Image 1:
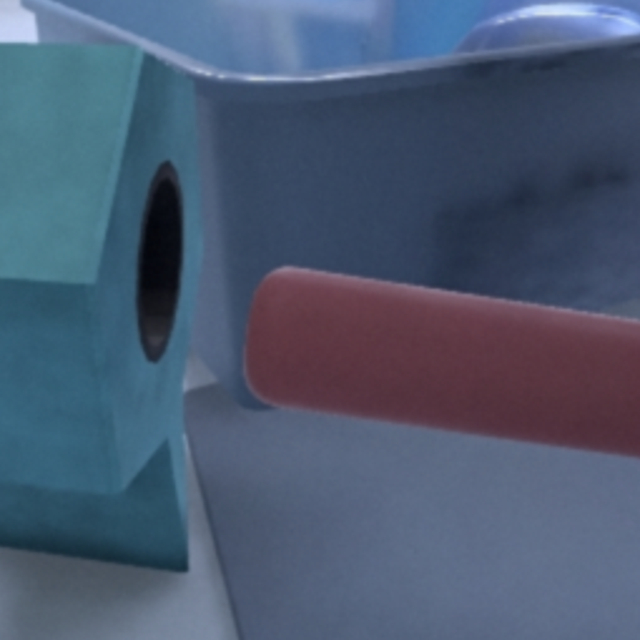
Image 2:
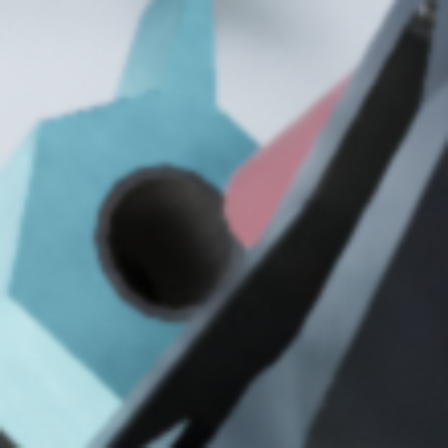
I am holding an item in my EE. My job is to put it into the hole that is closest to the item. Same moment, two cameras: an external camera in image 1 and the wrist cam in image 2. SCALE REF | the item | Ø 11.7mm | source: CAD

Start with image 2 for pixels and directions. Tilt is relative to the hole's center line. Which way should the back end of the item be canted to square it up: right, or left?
It should be canted left.
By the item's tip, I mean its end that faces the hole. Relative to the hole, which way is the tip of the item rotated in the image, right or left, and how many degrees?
Left, 3 degrees
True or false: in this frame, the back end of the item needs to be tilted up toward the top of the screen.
False
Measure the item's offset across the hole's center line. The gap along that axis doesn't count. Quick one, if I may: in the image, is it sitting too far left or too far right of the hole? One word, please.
right
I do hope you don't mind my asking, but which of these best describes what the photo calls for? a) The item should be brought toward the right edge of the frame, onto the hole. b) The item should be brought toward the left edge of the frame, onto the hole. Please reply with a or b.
b
